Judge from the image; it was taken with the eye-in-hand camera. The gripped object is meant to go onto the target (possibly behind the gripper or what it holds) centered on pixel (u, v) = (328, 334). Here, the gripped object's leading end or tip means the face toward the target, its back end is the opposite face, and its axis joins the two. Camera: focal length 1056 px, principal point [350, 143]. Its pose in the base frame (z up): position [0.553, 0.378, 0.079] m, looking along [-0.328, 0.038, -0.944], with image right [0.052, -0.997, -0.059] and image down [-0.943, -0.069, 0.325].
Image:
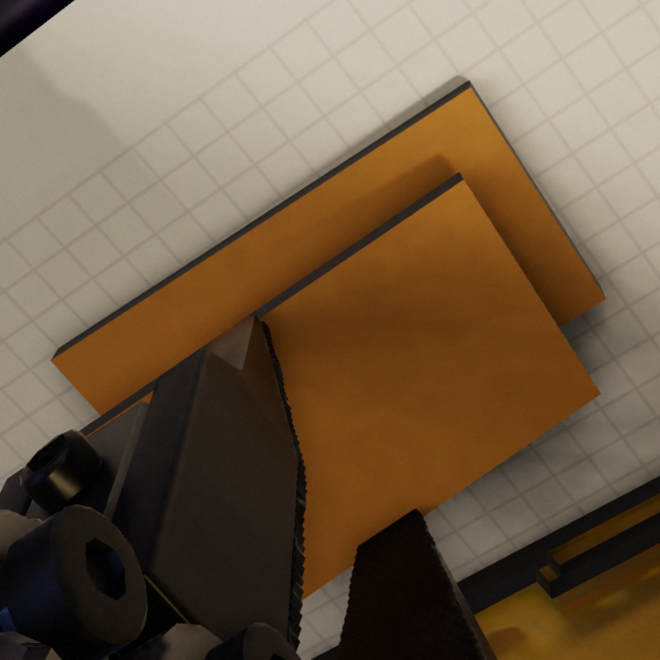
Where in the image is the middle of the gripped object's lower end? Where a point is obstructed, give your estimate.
[313, 432]
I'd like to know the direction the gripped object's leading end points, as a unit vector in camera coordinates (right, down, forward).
[-0.06, -0.25, 0.97]
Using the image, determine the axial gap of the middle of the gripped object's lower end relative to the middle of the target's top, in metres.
0.0075 m
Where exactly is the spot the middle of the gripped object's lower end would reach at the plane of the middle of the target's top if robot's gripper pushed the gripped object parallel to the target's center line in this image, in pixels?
[319, 397]
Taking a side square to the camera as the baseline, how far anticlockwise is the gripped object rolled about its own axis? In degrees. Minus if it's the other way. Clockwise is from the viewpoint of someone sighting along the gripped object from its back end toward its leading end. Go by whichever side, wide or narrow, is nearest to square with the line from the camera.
32
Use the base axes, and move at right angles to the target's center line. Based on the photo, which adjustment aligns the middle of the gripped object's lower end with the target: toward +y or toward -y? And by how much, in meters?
-y, 0.0007 m
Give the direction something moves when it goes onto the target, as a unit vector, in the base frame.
[0.00, 0.00, -1.00]
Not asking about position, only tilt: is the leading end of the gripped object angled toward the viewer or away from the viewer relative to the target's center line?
Away
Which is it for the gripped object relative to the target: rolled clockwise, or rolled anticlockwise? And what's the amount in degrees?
Clockwise, 1°
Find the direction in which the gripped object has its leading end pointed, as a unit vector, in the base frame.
[-0.09, 0.12, -0.99]
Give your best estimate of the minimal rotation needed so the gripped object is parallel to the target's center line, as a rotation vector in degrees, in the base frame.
[-7, -5, 0]
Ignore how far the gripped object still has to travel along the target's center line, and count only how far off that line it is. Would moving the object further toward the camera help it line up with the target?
Yes
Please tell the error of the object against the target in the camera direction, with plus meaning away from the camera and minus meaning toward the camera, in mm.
+8.8 mm
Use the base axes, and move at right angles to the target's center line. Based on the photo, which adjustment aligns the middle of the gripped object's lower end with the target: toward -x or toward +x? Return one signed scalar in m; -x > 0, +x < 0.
-0.0087
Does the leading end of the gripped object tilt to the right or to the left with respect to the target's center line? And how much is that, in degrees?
Left, 6°
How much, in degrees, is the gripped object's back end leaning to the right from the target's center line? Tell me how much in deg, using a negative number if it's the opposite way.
6
